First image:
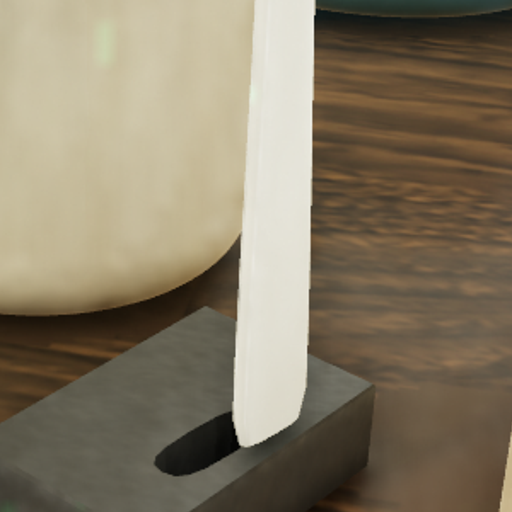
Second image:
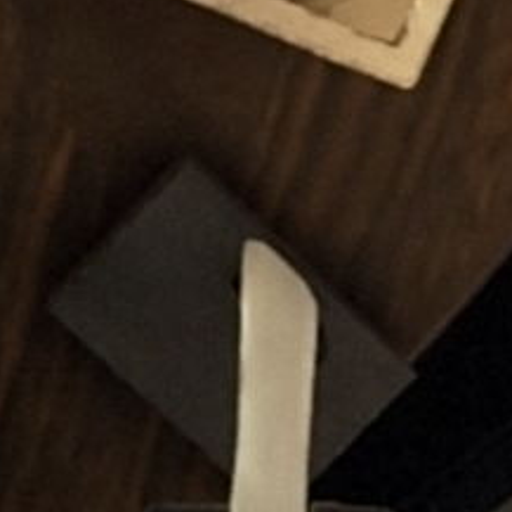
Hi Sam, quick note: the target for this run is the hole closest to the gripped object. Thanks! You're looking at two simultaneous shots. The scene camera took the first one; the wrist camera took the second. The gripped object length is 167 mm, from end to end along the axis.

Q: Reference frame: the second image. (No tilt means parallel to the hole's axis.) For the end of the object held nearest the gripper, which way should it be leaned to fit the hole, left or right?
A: right
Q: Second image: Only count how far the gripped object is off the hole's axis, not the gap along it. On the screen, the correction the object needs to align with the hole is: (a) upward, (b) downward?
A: (b) downward
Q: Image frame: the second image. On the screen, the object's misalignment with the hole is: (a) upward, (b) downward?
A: (a) upward
